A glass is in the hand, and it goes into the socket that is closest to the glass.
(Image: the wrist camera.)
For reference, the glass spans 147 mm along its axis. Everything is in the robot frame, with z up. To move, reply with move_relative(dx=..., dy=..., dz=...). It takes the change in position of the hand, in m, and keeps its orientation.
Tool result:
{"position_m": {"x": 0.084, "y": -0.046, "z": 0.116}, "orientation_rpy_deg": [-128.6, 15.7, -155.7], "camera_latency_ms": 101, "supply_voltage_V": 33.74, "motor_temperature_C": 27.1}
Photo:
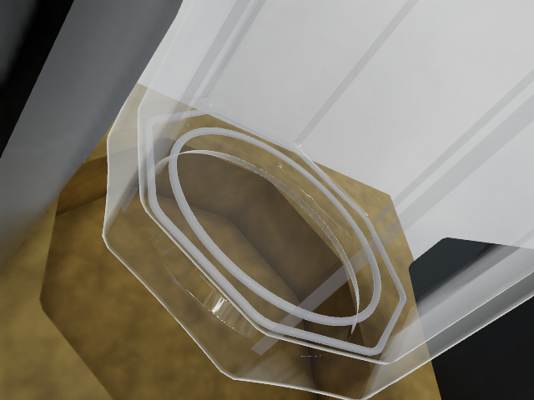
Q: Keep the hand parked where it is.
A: move_relative(dx=0.000, dy=0.000, dz=0.000)
